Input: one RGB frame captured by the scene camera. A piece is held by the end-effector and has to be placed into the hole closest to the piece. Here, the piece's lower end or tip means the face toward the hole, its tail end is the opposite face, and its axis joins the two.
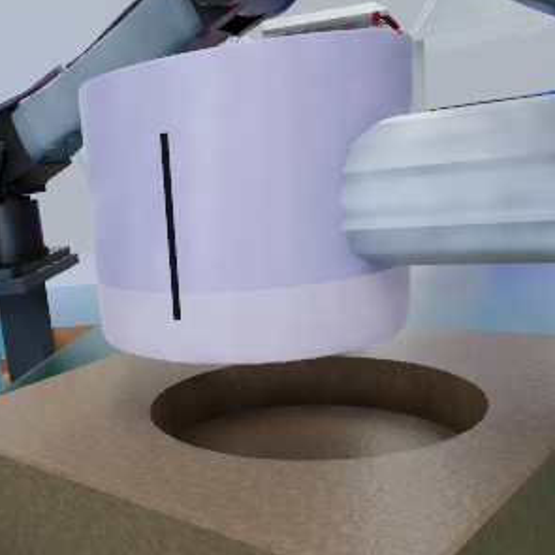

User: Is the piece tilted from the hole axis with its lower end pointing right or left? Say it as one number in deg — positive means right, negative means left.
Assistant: -2.0
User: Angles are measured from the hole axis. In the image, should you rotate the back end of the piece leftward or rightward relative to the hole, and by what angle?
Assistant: Leftward, 2.0°
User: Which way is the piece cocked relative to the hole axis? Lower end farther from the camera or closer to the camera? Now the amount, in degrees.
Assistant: Farther, 1.0 degrees
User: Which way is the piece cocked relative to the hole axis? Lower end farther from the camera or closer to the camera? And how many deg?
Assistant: Farther, 1.0 degrees
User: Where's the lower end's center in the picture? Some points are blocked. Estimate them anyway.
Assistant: (246, 326)
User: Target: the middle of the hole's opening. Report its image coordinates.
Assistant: (304, 398)
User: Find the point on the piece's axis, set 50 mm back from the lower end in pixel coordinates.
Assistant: (234, 89)
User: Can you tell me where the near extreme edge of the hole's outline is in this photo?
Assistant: (316, 460)
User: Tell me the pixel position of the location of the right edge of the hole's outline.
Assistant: (482, 390)
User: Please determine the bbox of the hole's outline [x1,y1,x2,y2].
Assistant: [150, 356, 488, 460]
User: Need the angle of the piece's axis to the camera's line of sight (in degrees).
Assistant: 76.4 degrees
